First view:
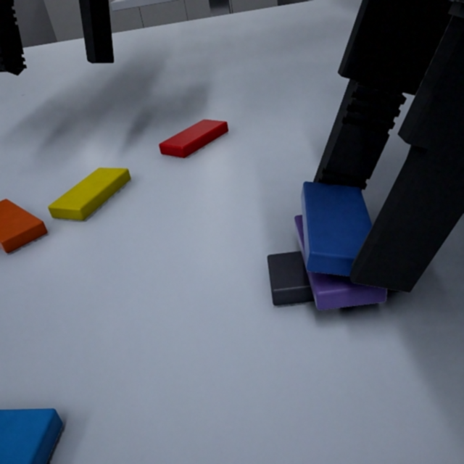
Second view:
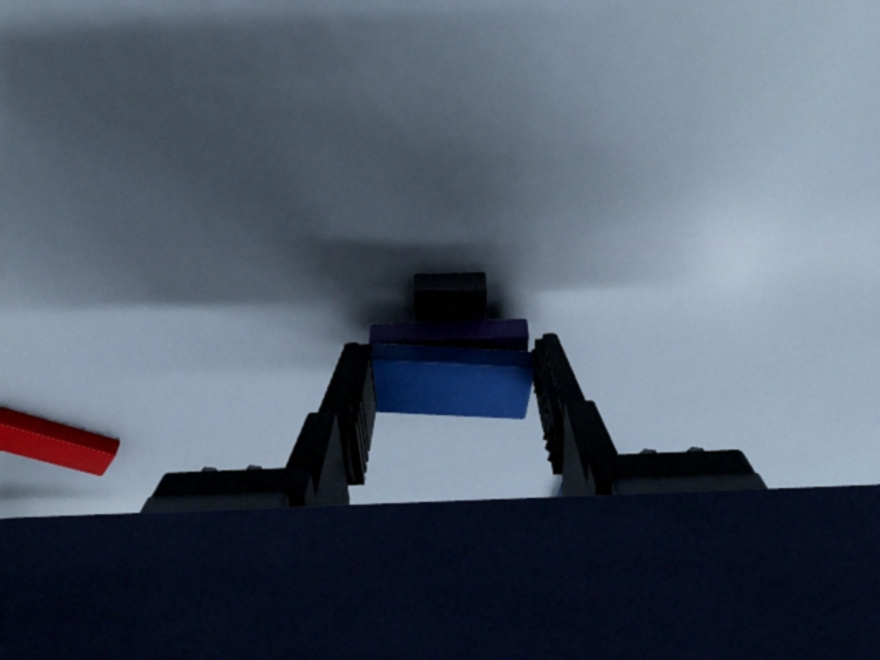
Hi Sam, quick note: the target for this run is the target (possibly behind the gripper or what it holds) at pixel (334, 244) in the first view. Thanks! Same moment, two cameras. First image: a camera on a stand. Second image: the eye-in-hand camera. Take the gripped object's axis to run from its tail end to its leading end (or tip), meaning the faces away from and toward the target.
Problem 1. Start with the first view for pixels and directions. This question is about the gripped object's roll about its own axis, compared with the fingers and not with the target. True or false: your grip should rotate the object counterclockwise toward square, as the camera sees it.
True
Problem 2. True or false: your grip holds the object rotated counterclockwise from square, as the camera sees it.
False
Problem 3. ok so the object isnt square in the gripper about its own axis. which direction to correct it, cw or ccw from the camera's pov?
ccw
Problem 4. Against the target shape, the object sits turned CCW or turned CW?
CW
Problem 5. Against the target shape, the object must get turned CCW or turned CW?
CCW
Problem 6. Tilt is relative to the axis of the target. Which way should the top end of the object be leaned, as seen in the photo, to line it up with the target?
Left
